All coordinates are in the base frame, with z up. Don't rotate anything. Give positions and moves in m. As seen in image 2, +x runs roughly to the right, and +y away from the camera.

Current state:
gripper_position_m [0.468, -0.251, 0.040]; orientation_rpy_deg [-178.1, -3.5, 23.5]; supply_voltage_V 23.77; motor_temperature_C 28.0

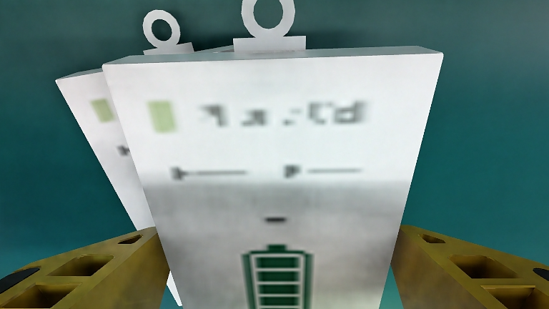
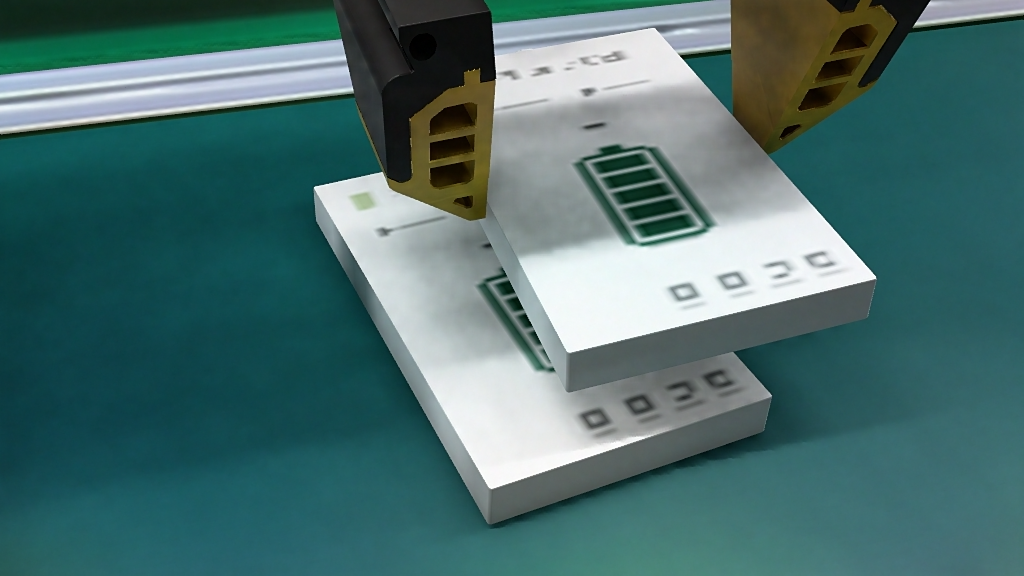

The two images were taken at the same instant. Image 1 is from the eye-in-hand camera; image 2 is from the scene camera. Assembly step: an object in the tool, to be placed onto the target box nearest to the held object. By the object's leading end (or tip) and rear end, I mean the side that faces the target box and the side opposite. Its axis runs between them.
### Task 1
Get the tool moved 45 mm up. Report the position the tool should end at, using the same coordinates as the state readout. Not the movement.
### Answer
[0.468, -0.251, 0.085]
